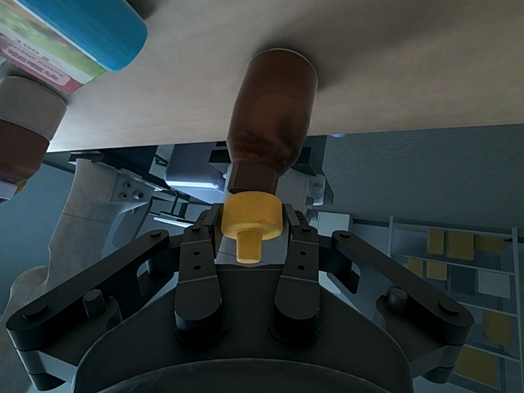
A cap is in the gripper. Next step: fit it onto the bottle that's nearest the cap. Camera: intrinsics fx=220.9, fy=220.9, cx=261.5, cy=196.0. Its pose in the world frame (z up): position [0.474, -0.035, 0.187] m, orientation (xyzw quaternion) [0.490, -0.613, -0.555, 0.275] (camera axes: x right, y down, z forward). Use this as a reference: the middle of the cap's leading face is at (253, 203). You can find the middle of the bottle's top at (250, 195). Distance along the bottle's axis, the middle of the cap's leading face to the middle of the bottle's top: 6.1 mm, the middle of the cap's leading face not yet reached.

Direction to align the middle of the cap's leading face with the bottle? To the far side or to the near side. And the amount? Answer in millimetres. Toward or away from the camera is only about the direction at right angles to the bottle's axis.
Unclear from this view: probably between 2.0 mm to the near side and 11.0 mm to the far side. I'd look again from closer, or from another side.
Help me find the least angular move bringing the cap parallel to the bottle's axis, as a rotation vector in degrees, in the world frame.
[-17, -8, 0]
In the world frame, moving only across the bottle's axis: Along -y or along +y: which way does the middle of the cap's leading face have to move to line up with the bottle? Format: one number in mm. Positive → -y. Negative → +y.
-4.2
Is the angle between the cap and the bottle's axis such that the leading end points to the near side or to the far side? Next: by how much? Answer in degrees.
Far side, 15 degrees
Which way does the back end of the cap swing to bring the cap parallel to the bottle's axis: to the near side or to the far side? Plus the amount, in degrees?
Far side, 15 degrees
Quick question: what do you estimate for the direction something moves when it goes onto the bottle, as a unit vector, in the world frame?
[0.00, 0.00, -1.00]
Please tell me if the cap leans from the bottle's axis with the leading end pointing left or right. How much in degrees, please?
Left, 11 degrees
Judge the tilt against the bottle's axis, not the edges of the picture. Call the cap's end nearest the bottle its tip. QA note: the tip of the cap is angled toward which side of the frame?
Left
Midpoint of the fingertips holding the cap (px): (252, 218)
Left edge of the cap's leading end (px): (224, 202)
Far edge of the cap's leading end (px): (251, 214)
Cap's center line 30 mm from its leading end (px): (252, 246)
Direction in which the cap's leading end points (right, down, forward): [-0.01, -0.89, 0.45]
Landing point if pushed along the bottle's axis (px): (255, 195)
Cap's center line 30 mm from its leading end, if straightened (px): (243, 246)
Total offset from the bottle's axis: 4.4 mm
